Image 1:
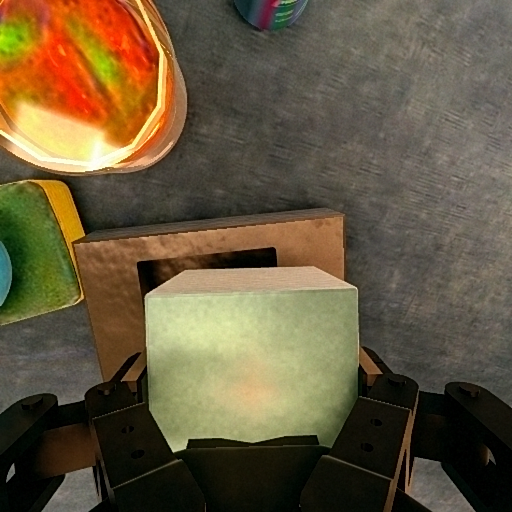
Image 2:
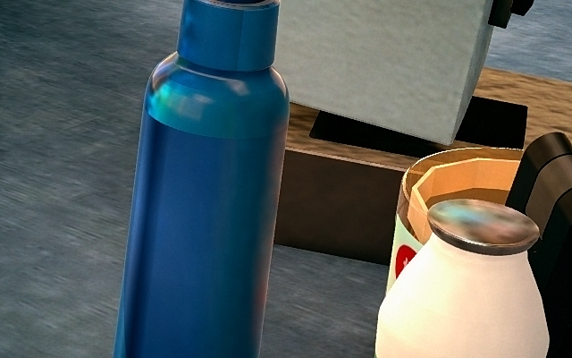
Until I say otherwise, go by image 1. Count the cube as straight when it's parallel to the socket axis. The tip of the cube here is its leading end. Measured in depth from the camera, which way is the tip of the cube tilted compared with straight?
Away from the camera
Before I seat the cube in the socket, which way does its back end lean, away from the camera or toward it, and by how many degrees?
Toward the camera, by 11 degrees.
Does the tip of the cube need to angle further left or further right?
Further left
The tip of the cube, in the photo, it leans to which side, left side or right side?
right
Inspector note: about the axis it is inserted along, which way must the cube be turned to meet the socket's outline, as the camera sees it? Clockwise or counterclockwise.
counterclockwise
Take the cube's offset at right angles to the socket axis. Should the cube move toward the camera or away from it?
toward
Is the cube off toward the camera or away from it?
away
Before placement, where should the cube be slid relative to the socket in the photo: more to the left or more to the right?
It should be slid more to the left.
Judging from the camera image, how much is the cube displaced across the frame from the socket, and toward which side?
19.5 mm toward the right
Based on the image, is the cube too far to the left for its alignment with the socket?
No
